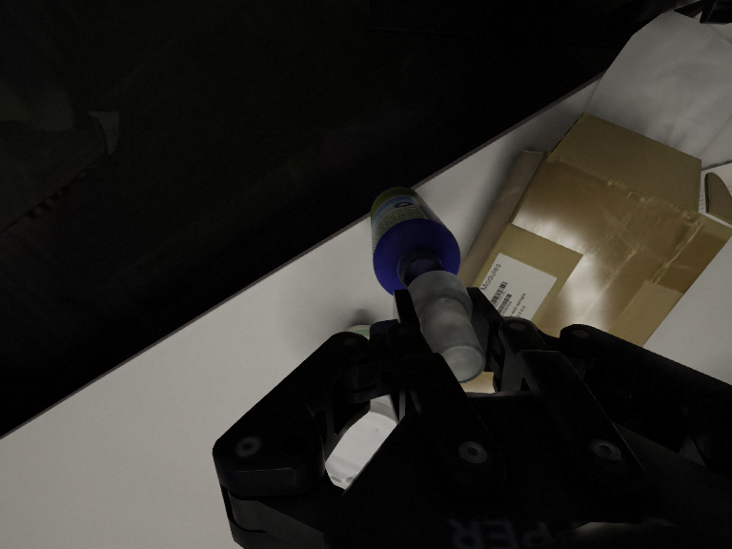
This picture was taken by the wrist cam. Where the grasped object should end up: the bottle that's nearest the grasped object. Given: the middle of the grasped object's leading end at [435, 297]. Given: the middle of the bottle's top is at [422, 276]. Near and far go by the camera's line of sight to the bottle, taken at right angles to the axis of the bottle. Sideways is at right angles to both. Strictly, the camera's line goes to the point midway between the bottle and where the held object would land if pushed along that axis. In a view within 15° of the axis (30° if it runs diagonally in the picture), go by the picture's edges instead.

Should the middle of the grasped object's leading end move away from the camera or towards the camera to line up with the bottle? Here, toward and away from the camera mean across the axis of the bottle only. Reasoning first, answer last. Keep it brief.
Leading end at [435, 297], bottle at [422, 276]
Gap along the axis ≈ 21.0 mm
Pushed straight on, it lands at [427, 279]
Its miss has a component of 4.6 px away from the camera
Scale that way ≈ 1.76 px/mm
Offset = 4.6 / 1.76 = 2.6 mm
Answer: Towards
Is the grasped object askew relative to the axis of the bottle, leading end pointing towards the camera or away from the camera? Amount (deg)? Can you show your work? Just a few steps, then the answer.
If it were straight, the grasped object would be seen about 28° from end-on
It's seen about 34° from end-on
Its back end leans 34 - 28 = 6° away from the camera, so its leading end points towards the camera
Answer: 6° towards
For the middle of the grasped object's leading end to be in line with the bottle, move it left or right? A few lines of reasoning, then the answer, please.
Leading end at [435, 297], bottle at [422, 276]
Gap along the axis ≈ 21.0 mm
Pushed straight on, it lands at [427, 279]
Its miss has a component of 3.1 px right
Scale that way ≈ 1.94 px/mm
Offset = 3.1 / 1.94 = 1.6 mm
Answer: Left
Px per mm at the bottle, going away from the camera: 1.8
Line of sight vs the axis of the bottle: 24°
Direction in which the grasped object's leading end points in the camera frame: [-0.02, -0.48, 0.88]
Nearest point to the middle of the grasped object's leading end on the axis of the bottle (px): [429, 293]
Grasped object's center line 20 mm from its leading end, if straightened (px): [444, 317]
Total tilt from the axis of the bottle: 7°
